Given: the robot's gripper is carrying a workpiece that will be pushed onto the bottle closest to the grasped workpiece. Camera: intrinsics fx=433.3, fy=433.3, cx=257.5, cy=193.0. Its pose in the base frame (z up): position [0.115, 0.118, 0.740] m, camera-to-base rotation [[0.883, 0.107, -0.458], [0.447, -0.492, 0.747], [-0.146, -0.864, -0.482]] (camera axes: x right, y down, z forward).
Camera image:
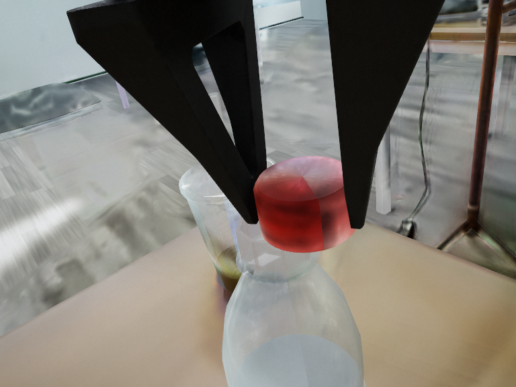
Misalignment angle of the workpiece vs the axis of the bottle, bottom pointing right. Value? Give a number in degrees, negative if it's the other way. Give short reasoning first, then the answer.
Bottom at (308, 222)
10 mm back along its center line: (304, 196)
If it were straight, that would be at (305, 196)
The difference has a component of 0.7 px left
At about 3.15 px/mm, that's 0.7 / 3.15 = 0.2 mm
Its tail end leans asin(0.2 / 10) = 1° that way, so its bottom points right
So: 1

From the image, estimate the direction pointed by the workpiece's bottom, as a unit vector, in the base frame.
[0.02, 0.01, -1.00]

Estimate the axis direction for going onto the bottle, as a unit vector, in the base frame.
[0.00, 0.00, -1.00]

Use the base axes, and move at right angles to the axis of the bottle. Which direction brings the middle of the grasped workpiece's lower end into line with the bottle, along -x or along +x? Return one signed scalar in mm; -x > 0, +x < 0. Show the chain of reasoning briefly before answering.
Move right ≈ -12.0 mm, along [0.89, 0.46, 0.00]
Move to the far side ≈ 11.4 mm, along [-0.46, 0.89, 0.00]
x: -12.0 × 0.89 + 11.4 × -0.46 = -15.9 mm
So: 15.9

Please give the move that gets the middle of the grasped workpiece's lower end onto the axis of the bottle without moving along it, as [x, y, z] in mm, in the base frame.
[-15.9, 4.6, 0.0]

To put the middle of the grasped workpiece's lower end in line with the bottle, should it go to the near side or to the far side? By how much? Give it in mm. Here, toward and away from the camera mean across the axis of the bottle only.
far side, 11.4 mm

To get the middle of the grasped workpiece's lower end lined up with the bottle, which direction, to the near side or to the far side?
far side

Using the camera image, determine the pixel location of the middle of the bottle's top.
(272, 221)

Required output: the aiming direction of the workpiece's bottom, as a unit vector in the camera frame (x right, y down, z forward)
[0.17, 0.86, 0.48]

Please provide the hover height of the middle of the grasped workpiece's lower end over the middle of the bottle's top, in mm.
5.3 mm

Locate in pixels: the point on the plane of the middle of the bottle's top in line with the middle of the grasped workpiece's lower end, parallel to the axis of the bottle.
(309, 235)
